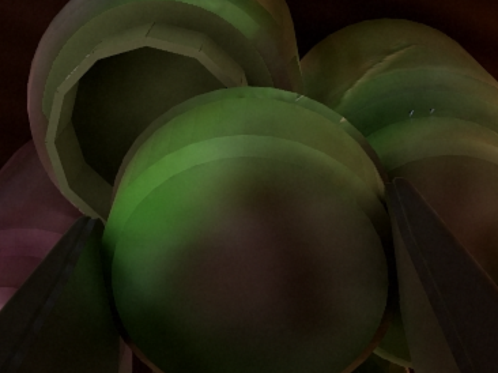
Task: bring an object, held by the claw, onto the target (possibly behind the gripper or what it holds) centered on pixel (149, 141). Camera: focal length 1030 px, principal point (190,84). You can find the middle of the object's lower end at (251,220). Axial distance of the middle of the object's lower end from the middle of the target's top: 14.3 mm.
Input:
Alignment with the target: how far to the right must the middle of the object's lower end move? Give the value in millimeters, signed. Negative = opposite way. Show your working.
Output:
Leading end at (251,220), target at (149,141)
Gap along the axis ≈ 14.3 mm
Pushed straight on, it lands at (252,187)
Its miss has a component of 110.0 px to the right
Scale that way ≈ 6.62 px/mm
Offset = 110.0 / 6.62 = 16.6 mm
Answer: -16.6
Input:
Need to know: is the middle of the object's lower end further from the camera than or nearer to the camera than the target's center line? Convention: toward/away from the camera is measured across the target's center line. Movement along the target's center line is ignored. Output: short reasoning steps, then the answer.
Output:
Leading end at (251,220), target at (149,141)
Gap along the axis ≈ 14.3 mm
Pushed straight on, it lands at (252,187)
Its miss has a component of 24.3 px further from the camera
Scale that way ≈ 6.33 px/mm
Offset = 24.3 / 6.33 = 3.8 mm
Answer: Further
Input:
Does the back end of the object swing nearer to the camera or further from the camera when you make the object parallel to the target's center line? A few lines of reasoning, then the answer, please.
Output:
If it were straight, the object would be seen about 20° from end-on
It's seen about 27° from end-on
Its back end leans 27 - 20 = 7° further from the camera, so its leading end points nearer to the camera
Answer: Nearer
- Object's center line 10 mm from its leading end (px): (249,255)
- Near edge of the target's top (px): (169,39)
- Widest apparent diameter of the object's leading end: 284 px
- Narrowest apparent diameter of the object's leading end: 255 px
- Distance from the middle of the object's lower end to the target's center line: 17.1 mm
